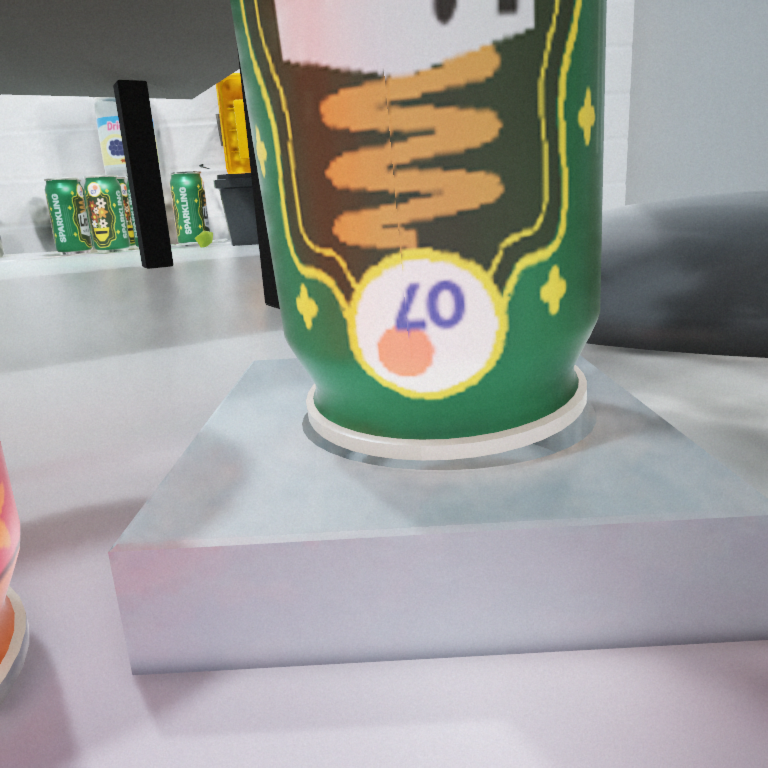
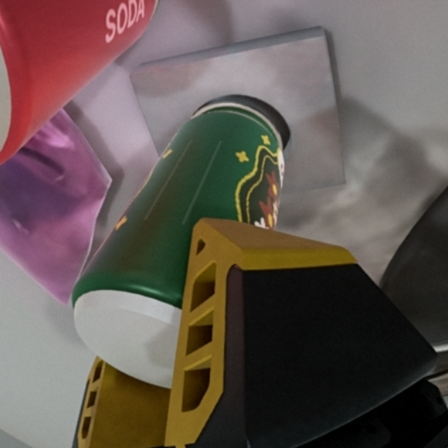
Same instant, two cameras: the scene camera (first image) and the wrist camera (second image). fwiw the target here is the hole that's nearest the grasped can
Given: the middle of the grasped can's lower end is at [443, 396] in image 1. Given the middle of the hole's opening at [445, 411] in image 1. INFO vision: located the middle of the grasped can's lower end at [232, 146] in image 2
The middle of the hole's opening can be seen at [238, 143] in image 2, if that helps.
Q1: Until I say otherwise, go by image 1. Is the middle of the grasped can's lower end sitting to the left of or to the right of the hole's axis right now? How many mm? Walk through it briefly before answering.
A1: Leading end at [443, 396], hole at [445, 411]
Gap along the axis ≈ 3.9 mm
Pushed straight in, it lands at [444, 415]
Its miss has a component of 1.4 px to the left
Scale that way ≈ 5.1 px/mm
Offset = 1.4 / 5.1 = 0.3 mm
=> Left, 0.3 mm
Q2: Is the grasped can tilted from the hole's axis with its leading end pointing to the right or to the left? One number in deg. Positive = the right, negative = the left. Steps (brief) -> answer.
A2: Leading end at [443, 396]
50 mm back along its center line: [423, 118]
If it were straight, that would be at [435, 118]
The difference has a component of 11.0 px to the left
At about 5.96 px/mm, that's 11.0 / 5.96 = 1.8 mm
Its tail end leans asin(1.8 / 50) = 2° that way, so its leading end points to the right
=> 2
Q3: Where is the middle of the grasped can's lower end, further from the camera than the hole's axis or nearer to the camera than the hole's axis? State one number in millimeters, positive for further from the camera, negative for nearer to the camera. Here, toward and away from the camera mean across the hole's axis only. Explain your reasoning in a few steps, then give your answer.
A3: Image 1: leading end at [443, 396], hole at [445, 411]
Image 2: leading end at [232, 146], hole at [238, 143]
Let g be the gap along the axis, d the offset away from image 1's camera, and s the offset to the right in image 1
s ≈ -0.3 mm
In image 1 it looks 2.8 mm out along the axis: 0.95 g + 0.32 d = 2.8
In image 2 it looks -2.5 mm across the axis (right is positive): 0.96 d + 0.28 s = -2.5
Solving: g = 3.8 mm, d = -2.5 mm
=> -2.5
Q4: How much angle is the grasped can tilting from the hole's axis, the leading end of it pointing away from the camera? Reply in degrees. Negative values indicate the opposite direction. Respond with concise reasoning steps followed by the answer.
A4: Leading end at [443, 396]
50 mm back along its center line: [423, 118]
If it were straight, that would be at [435, 118]
The difference has a component of 3.0 px nearer to the camera
At about 0.68 px/mm, that's 3.0 / 0.68 = 4.4 mm
Its tail end leans asin(4.4 / 50) = 5° that way, so its leading end points further from the camera
=> 5
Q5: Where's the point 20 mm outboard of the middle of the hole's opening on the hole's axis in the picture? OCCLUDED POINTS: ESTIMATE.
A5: [442, 311]
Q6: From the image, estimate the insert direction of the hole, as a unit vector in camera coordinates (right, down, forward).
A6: [0.06, 0.96, 0.28]
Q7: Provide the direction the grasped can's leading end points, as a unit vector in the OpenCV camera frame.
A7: [0.10, 0.93, 0.36]
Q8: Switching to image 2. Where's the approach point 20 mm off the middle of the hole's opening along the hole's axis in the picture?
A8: [234, 164]
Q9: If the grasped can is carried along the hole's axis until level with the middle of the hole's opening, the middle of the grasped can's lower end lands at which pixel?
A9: [233, 143]
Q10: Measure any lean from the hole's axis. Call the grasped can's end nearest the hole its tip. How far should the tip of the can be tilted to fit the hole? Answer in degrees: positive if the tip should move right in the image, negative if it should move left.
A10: -5°
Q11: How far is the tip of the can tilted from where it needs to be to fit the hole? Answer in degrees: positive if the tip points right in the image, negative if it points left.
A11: +5°
